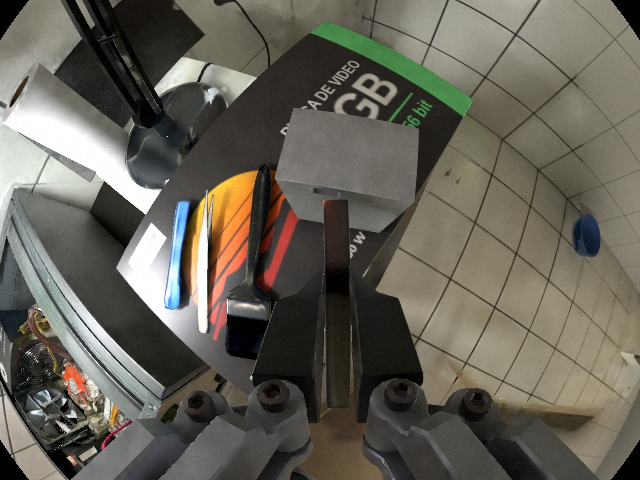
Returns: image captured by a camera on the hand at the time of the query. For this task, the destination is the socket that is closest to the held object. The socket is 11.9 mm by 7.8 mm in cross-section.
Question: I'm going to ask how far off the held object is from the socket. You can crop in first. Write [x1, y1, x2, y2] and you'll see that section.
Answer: [270, 170, 420, 320]
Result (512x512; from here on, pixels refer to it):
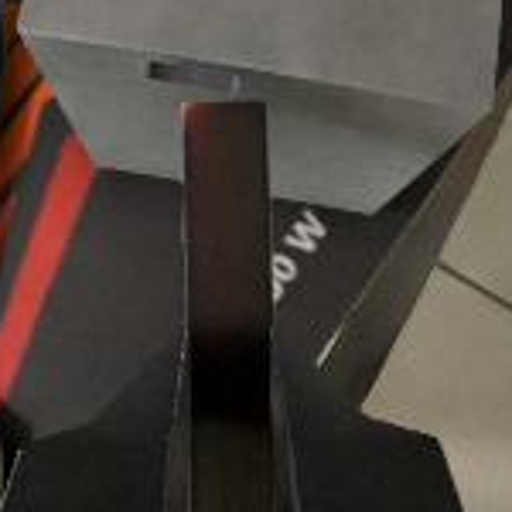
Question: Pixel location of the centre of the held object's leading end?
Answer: (224, 105)
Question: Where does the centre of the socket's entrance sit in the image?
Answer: (190, 76)
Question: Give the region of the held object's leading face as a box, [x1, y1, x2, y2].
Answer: [181, 98, 267, 113]
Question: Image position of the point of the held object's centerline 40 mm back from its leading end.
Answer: (231, 440)
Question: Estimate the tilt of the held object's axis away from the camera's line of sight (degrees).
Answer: 74 degrees
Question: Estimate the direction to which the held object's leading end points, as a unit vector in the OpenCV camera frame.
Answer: [-0.01, -0.99, 0.13]
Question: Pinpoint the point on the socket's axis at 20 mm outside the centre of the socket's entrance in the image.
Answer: (161, 232)
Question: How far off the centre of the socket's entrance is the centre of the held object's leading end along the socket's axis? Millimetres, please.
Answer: 3.8 mm
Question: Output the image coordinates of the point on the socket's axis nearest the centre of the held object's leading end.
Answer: (185, 105)
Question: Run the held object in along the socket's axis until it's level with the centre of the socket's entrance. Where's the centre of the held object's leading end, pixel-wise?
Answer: (229, 76)
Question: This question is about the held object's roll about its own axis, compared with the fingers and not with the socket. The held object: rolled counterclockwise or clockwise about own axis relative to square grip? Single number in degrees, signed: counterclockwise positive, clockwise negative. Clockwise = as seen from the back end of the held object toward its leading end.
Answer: -1
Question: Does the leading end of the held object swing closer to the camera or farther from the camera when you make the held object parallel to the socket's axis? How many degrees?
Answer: 0 degrees
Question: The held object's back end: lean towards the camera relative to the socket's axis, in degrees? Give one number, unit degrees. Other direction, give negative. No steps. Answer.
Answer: 0
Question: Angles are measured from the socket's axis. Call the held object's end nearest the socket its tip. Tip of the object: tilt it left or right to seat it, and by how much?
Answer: Right by 11°
